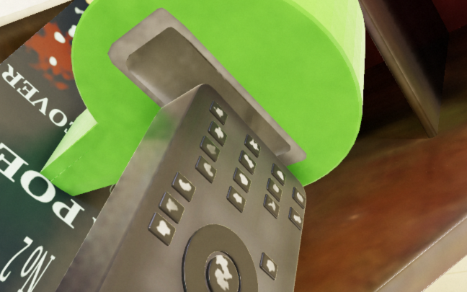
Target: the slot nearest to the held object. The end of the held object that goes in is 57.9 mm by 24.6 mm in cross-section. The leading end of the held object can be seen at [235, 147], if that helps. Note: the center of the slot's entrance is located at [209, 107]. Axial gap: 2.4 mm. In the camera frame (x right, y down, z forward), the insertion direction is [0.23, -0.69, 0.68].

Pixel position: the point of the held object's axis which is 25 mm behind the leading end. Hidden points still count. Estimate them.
[217, 202]
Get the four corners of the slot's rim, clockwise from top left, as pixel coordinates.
[119, 62], [172, 23], [294, 149], [237, 170]
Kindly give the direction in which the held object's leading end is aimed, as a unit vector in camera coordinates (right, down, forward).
[0.23, -0.63, 0.74]
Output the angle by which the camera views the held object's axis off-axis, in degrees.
45°
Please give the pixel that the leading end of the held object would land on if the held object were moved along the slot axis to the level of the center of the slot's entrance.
[237, 142]
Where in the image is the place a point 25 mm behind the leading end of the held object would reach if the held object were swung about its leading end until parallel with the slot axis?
[218, 206]
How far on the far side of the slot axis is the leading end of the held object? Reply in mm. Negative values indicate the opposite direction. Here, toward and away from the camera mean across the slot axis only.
13
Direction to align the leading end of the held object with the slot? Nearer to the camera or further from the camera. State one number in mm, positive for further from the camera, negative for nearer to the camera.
-13
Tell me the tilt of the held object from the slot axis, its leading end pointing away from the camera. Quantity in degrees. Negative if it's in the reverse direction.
5
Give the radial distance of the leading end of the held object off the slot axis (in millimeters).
18 mm
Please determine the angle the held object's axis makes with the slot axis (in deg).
5°
